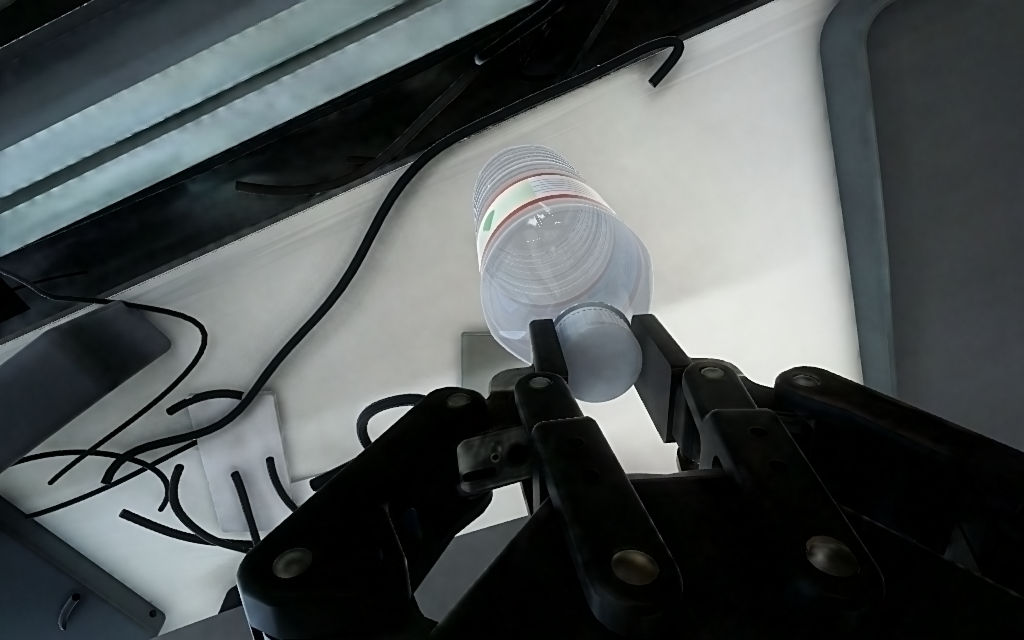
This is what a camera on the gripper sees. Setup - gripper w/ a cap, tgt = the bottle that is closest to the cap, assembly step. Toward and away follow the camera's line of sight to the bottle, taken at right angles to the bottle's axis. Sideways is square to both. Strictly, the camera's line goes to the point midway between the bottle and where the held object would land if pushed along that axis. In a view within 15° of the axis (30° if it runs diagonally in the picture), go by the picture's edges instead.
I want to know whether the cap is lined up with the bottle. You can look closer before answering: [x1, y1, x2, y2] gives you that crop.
[550, 270, 680, 400]
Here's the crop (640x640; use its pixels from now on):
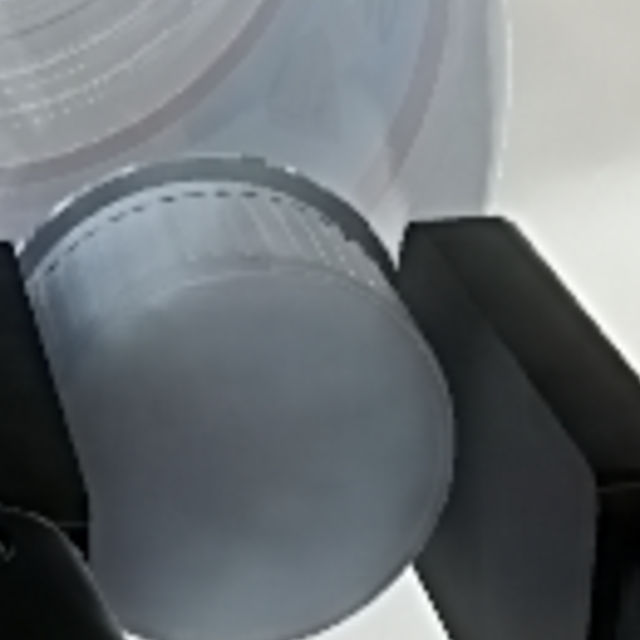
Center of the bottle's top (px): [176, 312]
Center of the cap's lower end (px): [192, 355]
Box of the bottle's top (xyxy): [1, 149, 351, 465]
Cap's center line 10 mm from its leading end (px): [221, 421]

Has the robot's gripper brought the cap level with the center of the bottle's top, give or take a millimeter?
No
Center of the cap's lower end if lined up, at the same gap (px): [203, 374]
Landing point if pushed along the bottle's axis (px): [165, 293]
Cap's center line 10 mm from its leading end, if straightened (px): [227, 435]

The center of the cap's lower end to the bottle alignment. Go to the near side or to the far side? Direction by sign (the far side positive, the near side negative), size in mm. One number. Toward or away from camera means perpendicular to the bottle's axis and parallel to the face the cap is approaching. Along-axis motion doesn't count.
2

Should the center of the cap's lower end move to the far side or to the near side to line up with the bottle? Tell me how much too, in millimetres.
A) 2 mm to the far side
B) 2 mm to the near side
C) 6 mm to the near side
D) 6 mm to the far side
A

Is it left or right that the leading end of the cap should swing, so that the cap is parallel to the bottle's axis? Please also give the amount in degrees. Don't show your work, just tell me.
0°

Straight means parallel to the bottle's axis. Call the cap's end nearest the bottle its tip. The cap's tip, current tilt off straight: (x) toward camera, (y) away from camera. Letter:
y
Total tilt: 6°
